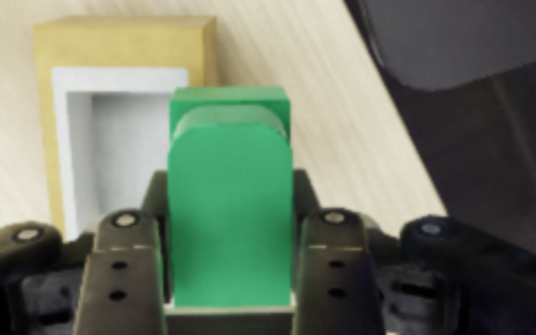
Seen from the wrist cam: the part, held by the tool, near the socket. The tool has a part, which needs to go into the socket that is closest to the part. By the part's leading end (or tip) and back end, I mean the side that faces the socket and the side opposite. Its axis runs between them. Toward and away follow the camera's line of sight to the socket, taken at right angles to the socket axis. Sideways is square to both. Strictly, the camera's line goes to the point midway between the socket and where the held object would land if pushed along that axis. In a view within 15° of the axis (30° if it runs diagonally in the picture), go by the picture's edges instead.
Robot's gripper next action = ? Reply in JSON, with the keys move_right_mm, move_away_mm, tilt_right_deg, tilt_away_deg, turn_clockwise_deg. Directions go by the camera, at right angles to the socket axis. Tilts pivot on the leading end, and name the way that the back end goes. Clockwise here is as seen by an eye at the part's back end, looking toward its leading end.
{"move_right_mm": -28.6, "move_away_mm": 16.6, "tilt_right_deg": -4, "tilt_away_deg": 3, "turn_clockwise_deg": 1}
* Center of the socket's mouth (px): (126, 194)
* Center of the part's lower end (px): (230, 191)
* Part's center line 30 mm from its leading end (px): (231, 233)
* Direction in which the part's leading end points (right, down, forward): [-0.01, -0.25, 0.97]
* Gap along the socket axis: 4.4 mm
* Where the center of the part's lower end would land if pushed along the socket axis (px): (231, 185)
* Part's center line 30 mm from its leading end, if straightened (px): (221, 236)
